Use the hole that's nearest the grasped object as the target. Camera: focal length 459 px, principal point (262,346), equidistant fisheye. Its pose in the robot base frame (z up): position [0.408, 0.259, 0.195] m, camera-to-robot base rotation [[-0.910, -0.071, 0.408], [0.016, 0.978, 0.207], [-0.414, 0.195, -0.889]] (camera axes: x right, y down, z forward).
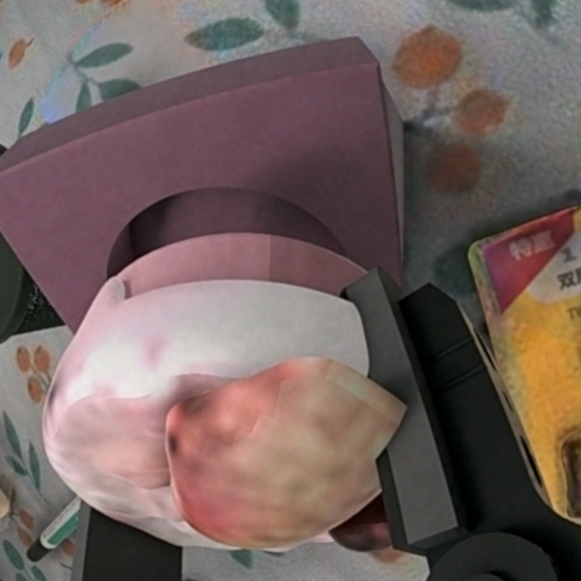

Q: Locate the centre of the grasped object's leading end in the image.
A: (248,358)
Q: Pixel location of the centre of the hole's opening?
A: (229,298)
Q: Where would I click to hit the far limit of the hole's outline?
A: (222,374)
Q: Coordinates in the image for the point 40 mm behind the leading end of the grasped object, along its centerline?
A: (236,566)
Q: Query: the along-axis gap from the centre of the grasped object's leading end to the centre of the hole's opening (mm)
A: 35 mm
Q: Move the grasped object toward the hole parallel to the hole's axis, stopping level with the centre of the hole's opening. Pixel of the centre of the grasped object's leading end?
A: (257,251)
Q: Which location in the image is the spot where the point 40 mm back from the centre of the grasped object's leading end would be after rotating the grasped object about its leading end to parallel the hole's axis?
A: (232,564)
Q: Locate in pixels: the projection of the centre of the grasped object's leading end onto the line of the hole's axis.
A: (214,404)
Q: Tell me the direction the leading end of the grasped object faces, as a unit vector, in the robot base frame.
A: [0.29, -0.61, -0.73]
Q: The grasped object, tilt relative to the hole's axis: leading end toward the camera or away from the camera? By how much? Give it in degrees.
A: toward, 1°
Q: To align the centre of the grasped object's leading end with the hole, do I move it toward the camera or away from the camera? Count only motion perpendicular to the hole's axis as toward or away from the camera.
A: away
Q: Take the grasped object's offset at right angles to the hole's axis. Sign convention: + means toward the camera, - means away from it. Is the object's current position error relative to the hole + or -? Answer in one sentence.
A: The error is +.
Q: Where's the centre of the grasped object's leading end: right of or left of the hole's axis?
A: right
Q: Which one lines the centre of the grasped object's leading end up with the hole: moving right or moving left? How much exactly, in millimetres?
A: left, 6 mm
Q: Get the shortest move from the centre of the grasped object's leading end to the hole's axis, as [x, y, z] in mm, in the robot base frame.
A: [11.5, 12.8, -5.8]
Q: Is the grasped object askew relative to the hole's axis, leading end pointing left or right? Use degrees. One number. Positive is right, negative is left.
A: -1
